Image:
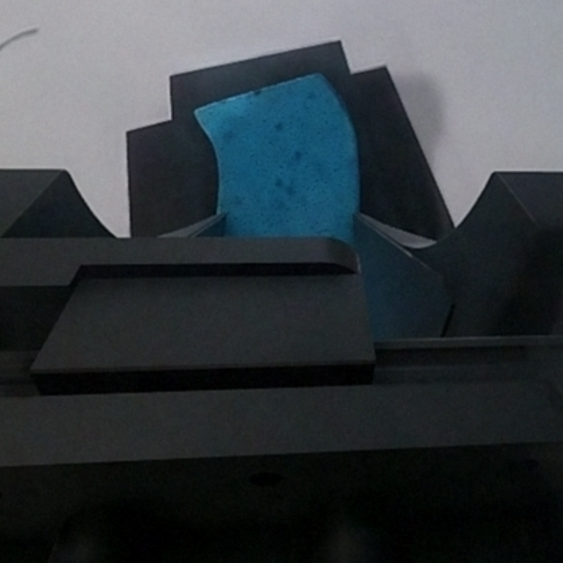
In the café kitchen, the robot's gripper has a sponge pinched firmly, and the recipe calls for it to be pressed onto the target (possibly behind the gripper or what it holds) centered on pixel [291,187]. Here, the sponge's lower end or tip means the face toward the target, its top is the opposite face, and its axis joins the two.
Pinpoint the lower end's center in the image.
(287, 208)
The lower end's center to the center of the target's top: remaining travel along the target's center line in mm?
Can't tell exactly from nearly end-on: roughly 0 to 15 mm. A look from the side would help.
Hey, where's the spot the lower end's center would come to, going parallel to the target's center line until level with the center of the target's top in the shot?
(287, 210)
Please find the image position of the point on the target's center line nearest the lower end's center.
(292, 185)
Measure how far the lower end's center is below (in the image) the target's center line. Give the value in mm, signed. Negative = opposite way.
10
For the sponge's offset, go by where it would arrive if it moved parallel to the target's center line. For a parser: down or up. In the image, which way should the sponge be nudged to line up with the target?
up
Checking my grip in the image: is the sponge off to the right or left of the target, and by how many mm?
Left, 2 mm
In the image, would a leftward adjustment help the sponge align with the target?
No
